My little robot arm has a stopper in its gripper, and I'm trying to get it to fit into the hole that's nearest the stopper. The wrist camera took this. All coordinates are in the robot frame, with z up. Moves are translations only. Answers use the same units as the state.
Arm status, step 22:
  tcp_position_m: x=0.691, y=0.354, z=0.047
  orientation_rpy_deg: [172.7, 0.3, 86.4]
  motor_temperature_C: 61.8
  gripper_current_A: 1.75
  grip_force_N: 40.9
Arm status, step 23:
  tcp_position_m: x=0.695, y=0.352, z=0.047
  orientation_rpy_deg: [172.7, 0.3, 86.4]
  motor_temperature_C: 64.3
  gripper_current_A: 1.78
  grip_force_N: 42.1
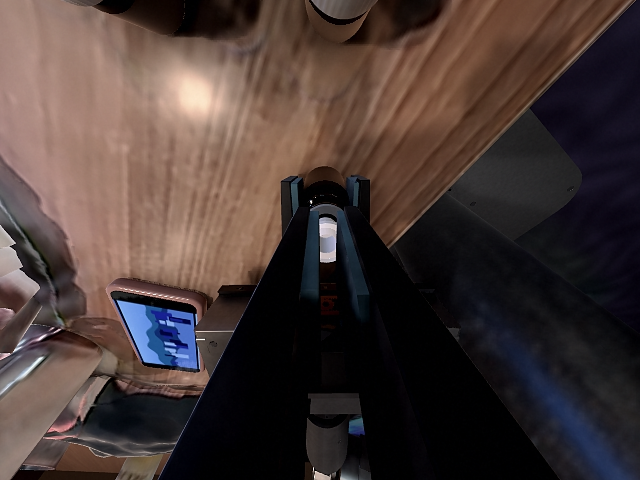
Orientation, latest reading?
[172.7, 0.3, 86.4]
